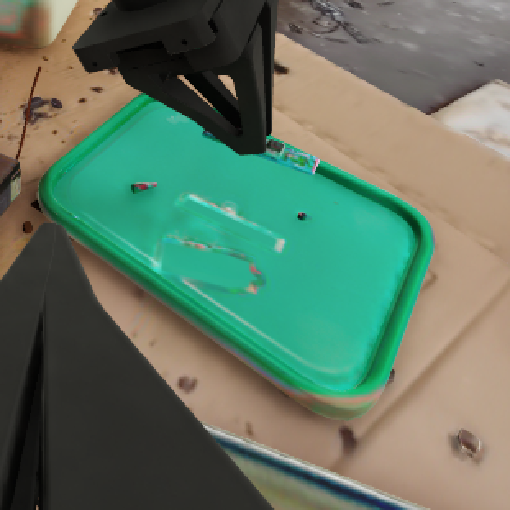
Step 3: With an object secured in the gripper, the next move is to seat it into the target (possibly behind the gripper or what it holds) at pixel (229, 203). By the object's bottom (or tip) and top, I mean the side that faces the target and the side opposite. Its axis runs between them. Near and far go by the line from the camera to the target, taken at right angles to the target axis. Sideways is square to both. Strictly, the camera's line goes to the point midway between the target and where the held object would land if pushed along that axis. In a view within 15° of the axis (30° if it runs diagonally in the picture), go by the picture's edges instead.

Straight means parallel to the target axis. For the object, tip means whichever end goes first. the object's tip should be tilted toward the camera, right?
yes
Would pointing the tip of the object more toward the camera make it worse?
No
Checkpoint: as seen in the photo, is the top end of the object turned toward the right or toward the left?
left
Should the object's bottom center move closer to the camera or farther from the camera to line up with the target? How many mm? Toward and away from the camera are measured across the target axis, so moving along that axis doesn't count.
2.9 mm farther
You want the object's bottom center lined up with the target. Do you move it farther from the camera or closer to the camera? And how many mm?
2.9 mm farther
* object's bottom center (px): (258, 148)
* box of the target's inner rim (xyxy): [36, 86, 429, 411]
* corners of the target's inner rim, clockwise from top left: (36, 188), (158, 86), (429, 219), (355, 411)
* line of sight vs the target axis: 44 degrees
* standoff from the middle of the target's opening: 48.3 mm
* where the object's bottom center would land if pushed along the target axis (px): (239, 211)
